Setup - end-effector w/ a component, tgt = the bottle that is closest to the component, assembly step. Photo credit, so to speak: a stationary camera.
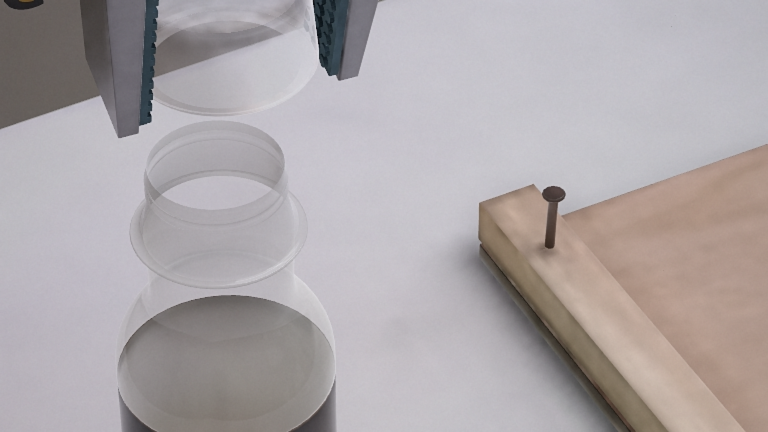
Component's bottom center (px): (224, 63)
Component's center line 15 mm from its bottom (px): (221, 7)
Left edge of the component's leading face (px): (129, 69)
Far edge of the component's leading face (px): (221, 10)
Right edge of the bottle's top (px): (288, 170)
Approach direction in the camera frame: [0.00, 0.75, 0.66]
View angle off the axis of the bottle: 50°
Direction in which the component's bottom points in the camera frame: [0.02, 0.79, 0.62]
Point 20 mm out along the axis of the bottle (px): (212, 107)
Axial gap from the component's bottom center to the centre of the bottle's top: 35.3 mm
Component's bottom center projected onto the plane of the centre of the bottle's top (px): (230, 184)
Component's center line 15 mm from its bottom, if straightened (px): (221, 10)
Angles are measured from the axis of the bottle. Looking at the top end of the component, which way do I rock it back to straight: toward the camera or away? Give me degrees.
Toward the camera, 3°
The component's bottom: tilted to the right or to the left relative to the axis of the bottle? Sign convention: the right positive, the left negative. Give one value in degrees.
1
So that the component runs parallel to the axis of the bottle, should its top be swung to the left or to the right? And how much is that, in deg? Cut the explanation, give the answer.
Right, 1°
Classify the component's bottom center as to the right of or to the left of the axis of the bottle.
Right
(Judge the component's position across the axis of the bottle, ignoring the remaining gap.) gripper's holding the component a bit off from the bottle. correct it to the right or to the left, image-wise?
to the left
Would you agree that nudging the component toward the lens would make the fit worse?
Yes
